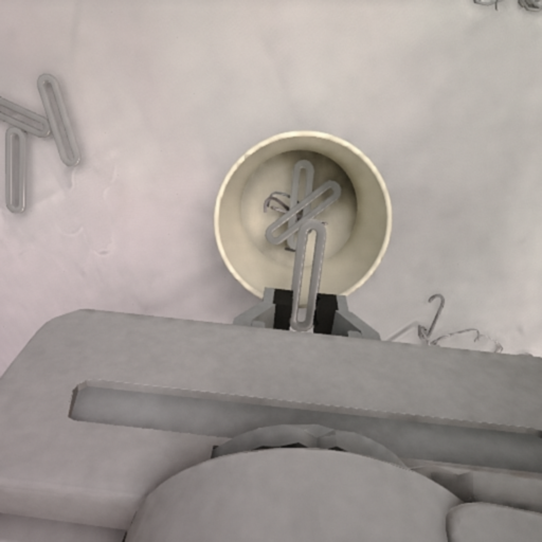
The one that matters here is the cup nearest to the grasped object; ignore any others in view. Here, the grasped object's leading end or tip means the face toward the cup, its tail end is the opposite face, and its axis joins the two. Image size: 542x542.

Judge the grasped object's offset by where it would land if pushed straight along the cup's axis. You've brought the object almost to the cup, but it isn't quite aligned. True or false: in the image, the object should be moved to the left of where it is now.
True

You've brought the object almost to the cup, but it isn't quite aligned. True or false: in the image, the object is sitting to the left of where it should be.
False

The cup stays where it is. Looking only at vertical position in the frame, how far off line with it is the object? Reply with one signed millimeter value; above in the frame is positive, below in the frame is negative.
-24 mm

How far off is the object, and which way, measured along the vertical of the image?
24 mm toward the bottom
